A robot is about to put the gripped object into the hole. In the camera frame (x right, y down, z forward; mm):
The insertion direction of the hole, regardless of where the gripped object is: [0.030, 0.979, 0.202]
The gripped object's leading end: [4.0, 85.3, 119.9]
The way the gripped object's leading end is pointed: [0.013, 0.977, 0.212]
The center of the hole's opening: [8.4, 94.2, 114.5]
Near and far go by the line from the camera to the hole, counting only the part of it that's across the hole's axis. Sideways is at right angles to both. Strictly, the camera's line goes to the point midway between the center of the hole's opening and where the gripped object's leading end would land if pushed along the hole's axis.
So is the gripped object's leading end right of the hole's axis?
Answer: no
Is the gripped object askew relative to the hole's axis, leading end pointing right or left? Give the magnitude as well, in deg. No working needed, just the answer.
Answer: 1.0 deg left
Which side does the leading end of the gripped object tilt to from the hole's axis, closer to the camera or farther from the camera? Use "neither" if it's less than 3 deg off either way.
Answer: neither
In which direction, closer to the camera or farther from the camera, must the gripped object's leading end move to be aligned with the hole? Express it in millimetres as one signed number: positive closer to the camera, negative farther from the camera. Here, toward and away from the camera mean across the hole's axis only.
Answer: 6.9
